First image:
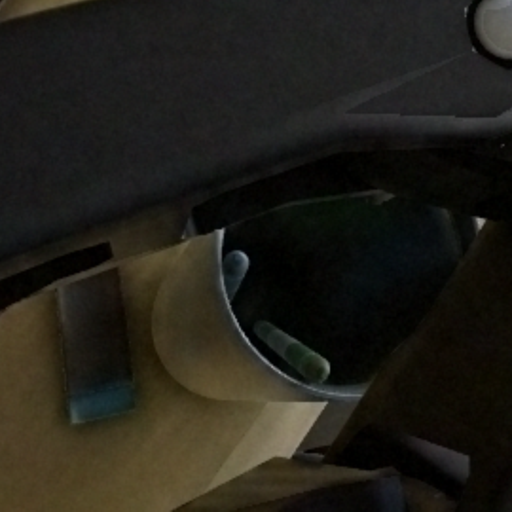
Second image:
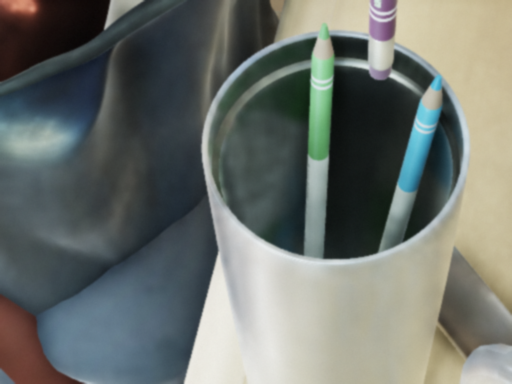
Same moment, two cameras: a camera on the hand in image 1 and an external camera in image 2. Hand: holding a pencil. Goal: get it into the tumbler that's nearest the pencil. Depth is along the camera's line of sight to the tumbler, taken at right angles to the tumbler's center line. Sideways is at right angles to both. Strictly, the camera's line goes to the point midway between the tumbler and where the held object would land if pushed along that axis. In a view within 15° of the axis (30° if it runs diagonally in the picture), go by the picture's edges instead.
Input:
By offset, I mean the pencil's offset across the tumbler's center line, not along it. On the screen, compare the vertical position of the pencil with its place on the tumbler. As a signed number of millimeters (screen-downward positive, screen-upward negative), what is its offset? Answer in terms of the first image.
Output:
-11.5 mm

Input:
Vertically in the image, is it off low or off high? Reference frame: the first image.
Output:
High

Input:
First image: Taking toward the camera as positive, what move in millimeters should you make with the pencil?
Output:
-4.4 mm

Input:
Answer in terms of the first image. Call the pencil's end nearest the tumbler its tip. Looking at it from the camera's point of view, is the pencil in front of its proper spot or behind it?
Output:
front
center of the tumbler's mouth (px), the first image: [358, 253]
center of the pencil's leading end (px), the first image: [373, 192]
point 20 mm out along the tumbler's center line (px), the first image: [379, 241]
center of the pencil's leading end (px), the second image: [380, 72]
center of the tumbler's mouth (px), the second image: [335, 142]
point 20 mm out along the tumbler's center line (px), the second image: [335, 108]
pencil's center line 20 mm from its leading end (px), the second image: [382, 32]
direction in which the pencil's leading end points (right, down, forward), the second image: [0.04, 0.45, 0.89]
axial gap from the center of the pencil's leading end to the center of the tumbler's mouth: 45.0 mm
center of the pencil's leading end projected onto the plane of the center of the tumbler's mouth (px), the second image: [376, 151]
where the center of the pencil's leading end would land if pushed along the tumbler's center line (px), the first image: [325, 225]

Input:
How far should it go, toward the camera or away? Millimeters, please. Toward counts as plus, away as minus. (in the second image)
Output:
-2.6 mm

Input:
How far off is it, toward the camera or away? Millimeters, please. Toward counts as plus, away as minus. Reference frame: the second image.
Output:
+2.6 mm
